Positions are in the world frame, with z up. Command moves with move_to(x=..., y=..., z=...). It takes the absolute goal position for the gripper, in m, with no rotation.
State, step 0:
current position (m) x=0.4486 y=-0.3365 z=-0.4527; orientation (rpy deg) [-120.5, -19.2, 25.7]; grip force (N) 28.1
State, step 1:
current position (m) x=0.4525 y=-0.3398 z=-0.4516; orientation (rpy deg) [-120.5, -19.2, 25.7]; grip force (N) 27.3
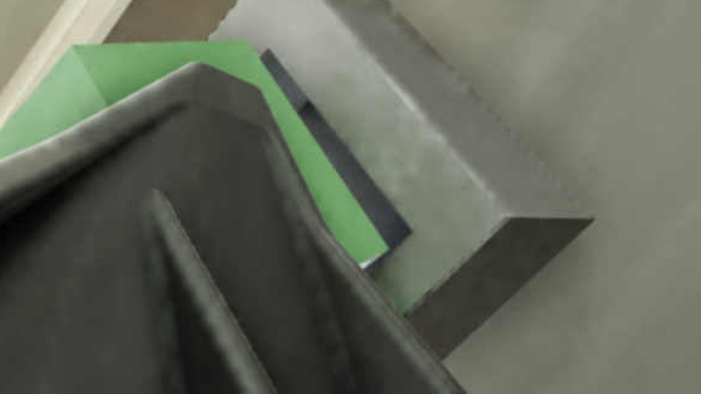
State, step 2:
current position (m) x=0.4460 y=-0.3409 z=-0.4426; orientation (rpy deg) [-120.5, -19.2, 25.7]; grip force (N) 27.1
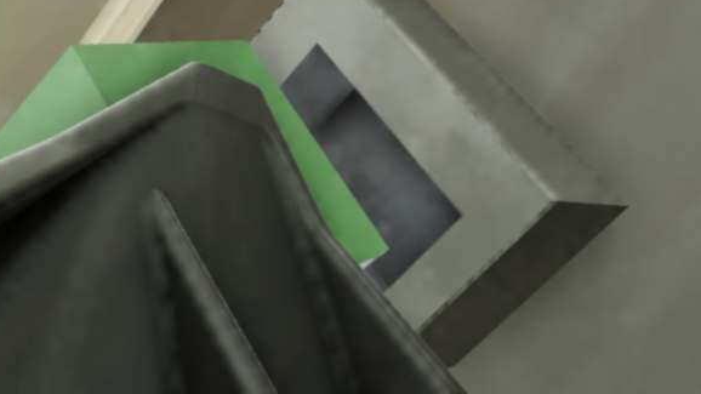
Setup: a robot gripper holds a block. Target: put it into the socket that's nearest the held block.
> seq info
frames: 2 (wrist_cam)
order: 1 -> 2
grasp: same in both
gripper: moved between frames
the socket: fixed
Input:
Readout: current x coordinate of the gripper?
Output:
0.4460 m

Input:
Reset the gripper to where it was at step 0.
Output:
move_to(x=0.4486, y=-0.3365, z=-0.4527)
